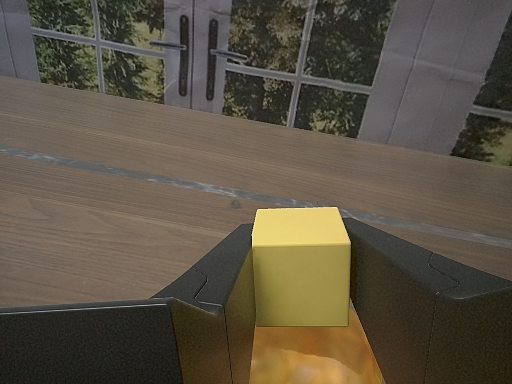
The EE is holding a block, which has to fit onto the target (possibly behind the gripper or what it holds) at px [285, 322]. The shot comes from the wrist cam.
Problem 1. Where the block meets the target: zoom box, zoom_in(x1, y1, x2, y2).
zoom_in(240, 190, 430, 380)
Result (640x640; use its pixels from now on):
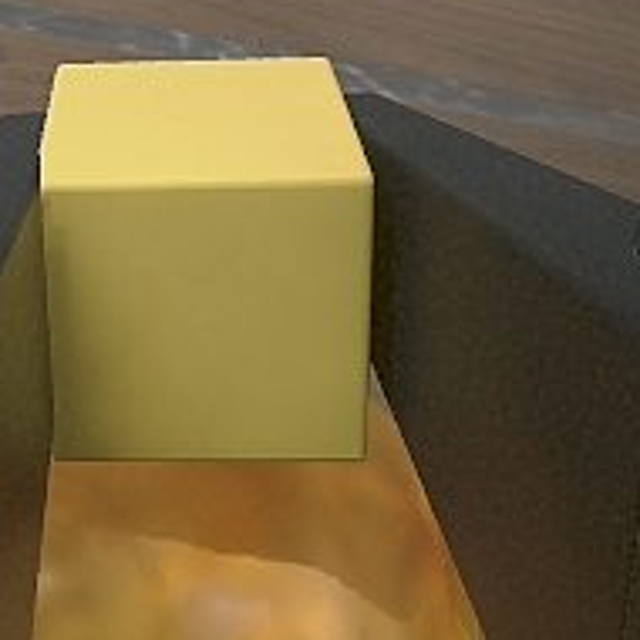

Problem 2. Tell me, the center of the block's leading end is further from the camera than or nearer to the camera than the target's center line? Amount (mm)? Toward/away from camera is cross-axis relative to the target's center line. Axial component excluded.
further, 3.1 mm

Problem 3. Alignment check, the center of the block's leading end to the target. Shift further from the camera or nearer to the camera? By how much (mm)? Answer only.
nearer, 3.1 mm

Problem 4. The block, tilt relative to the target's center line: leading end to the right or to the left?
right

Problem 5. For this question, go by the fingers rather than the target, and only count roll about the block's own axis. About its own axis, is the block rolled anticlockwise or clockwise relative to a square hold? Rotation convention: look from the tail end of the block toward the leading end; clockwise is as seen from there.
clockwise

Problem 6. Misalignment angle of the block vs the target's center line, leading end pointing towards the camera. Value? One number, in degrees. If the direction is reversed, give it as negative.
7

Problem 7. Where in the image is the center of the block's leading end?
(202, 372)

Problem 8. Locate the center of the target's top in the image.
(154, 445)

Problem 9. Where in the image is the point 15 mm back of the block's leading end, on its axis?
(198, 218)

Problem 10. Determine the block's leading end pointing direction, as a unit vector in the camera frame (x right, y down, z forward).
[0.06, 0.95, 0.31]

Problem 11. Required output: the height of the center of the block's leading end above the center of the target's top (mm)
6.9 mm

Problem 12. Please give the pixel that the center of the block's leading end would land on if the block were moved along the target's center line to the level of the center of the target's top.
(187, 428)

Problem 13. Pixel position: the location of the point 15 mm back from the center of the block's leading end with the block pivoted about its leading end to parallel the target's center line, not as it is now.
(237, 237)
